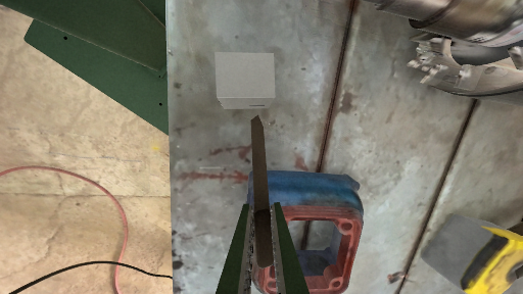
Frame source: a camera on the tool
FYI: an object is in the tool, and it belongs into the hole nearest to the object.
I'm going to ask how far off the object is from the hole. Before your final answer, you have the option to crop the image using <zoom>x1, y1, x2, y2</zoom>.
<zoom>190, 80, 300, 190</zoom>
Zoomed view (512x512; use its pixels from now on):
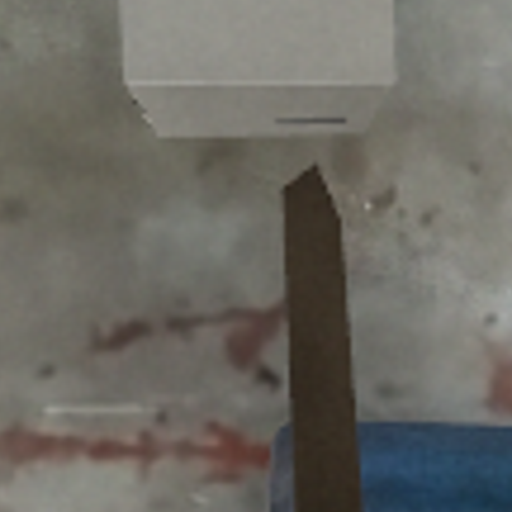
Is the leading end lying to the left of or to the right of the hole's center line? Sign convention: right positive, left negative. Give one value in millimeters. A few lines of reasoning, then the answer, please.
Leading end at [310, 163], hole at [311, 120]
Gap along the axis ≈ 8.2 mm
Pushed straight in, it lands at [308, 115]
Its miss has a component of 3.1 px left
Scale that way ≈ 5.75 px/mm
Offset = 3.1 / 5.75 = 0.5 mm
Final answer: -0.5
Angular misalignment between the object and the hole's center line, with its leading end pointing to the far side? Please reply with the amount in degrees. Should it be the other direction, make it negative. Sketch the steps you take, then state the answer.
If it were straight, the object would be seen about 79° from end-on
It's seen about 80° from end-on
Its rear end leans 80 - 79 = 1° to the far side, so its leading end points to the near side
Final answer: -1
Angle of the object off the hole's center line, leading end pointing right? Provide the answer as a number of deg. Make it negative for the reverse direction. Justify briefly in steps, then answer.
Leading end at [310, 163]
50 mm back along its center line: [326, 453]
If it were straight, that would be at [321, 454]
The difference has a component of 5.3 px right
At about 5.79 px/mm, that's 5.3 / 5.79 = 0.9 mm
Its rear end leans asin(0.9 / 50) = 1° that way, so its leading end points left
Final answer: -1
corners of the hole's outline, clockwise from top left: [275, 118], [349, 117], [346, 123], [275, 124]
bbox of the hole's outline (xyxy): [275, 117, 349, 124]
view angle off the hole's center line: 76 deg
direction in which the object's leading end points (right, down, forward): [-0.06, -1.00, -0.02]
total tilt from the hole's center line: 1 deg
